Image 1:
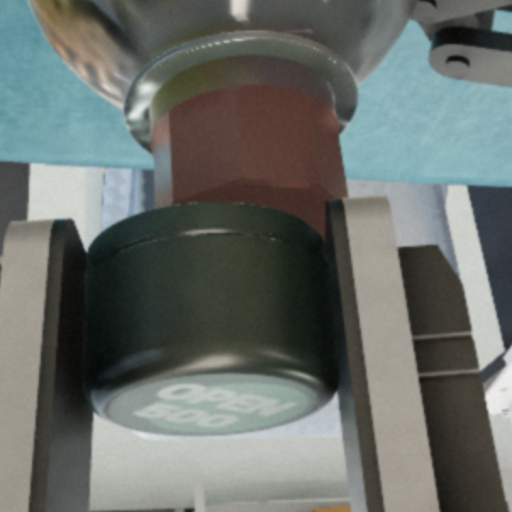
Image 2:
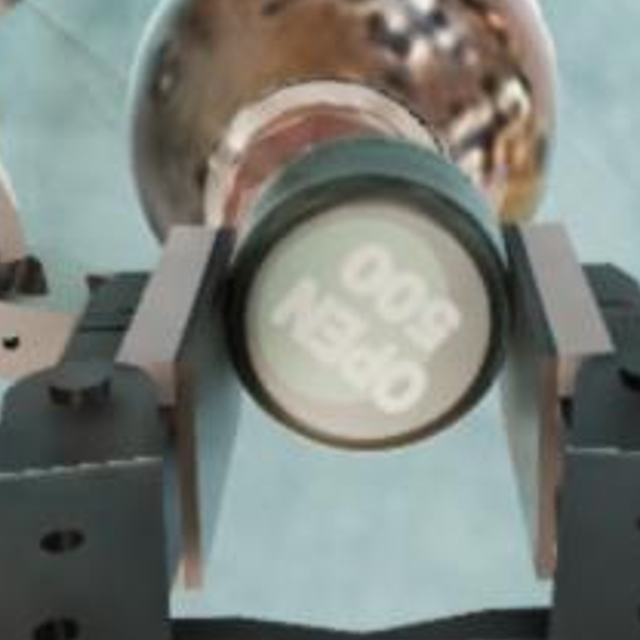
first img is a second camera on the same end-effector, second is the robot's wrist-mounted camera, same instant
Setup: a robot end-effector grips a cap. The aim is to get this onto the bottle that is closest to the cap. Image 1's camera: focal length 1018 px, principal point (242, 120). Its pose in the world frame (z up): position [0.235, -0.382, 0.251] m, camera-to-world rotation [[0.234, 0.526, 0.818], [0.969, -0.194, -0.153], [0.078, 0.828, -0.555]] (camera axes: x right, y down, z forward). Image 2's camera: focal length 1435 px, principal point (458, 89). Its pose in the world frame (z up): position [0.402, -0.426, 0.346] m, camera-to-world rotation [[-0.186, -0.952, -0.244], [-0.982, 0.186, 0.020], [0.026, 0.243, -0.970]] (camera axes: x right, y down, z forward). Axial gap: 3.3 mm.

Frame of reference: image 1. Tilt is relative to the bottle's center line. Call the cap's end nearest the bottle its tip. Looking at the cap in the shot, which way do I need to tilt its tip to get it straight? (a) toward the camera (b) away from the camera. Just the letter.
b

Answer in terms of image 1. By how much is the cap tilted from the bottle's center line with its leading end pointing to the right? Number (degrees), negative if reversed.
1

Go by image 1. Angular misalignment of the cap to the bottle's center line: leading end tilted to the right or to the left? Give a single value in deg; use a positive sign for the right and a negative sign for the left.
1
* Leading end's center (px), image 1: (206, 255)
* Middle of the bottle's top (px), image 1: (252, 227)
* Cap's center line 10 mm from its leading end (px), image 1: (209, 332)
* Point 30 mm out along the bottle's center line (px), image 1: (275, 470)
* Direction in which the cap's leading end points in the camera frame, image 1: [-0.05, -0.85, 0.52]
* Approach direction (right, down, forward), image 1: [-0.08, -0.83, 0.55]
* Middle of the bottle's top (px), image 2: (318, 251)
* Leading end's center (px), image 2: (371, 261)
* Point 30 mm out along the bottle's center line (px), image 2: (297, 363)
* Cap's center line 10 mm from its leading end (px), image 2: (370, 292)
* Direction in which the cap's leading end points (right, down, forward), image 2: [-0.05, -0.21, 0.98]
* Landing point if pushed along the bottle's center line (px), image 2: (371, 250)
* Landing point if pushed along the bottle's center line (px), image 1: (205, 231)

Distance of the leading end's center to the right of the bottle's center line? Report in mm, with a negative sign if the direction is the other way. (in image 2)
6

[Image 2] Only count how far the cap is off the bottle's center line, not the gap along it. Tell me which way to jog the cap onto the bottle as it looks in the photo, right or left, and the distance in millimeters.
Left, 6 millimeters
